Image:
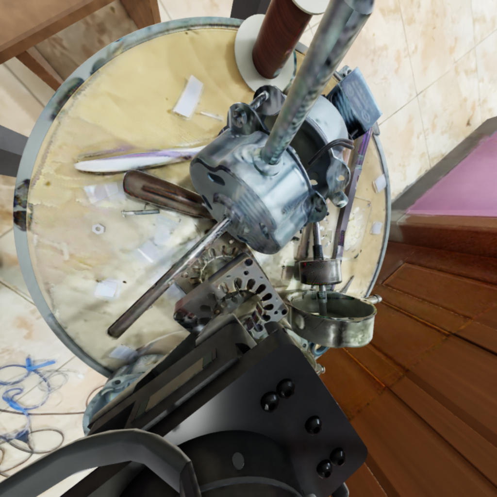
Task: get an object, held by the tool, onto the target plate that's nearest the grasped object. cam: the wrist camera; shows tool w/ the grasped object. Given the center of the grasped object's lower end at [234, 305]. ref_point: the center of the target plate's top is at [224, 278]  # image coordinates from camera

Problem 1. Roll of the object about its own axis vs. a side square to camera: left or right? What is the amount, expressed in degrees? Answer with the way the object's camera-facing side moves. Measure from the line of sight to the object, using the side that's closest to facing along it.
16.1 deg left

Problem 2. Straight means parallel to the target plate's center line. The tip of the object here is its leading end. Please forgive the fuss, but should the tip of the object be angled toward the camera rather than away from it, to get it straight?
No

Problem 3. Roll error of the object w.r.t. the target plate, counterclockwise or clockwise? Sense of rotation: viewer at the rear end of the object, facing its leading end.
Counterclockwise

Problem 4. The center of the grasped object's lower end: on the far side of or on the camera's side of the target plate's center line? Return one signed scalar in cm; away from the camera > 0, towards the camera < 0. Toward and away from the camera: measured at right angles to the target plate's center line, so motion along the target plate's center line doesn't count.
1.92

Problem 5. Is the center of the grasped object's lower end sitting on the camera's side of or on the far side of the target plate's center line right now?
Far side
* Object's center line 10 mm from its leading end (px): [237, 312]
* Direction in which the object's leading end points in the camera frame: [-0.32, -0.29, 0.90]
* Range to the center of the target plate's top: 17.2 cm
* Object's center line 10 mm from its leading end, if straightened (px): [237, 311]
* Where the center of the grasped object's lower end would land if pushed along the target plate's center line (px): [229, 294]
